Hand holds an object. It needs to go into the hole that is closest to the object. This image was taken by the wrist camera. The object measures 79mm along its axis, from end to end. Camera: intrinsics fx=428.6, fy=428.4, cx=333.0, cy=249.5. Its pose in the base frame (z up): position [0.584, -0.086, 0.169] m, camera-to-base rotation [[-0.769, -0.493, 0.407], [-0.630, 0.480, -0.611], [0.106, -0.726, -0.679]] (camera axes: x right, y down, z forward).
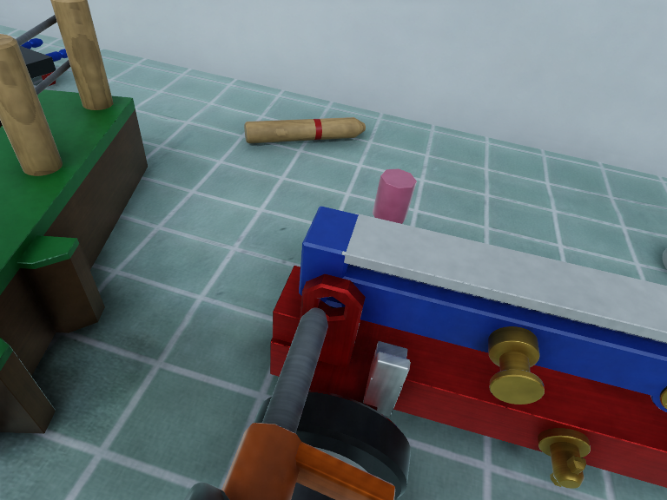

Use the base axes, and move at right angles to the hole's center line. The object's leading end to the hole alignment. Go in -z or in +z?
-z

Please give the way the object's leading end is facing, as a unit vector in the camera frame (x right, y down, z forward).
[0.23, -0.64, 0.74]

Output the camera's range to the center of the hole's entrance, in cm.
13.3 cm

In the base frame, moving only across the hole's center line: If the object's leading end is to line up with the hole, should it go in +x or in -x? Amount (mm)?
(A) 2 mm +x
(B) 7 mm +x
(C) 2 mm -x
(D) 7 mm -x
C

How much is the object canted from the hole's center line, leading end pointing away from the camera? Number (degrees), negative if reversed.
0.7

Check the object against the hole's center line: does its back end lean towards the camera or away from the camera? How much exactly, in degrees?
0.7° towards

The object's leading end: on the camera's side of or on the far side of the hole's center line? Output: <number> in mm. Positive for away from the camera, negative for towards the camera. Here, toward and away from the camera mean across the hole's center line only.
-6

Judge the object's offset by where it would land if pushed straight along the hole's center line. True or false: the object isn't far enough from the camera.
True

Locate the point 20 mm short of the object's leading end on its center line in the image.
(297, 372)

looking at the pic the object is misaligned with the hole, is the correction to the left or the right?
to the right

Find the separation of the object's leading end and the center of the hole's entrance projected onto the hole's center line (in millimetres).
7

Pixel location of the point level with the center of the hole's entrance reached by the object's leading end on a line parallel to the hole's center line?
(324, 294)

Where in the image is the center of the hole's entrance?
(330, 309)

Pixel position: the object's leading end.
(317, 312)

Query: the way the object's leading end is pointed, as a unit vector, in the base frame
[0.44, -0.90, -0.01]

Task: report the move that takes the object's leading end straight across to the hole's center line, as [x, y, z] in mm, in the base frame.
[-2.2, -1.0, -6.1]
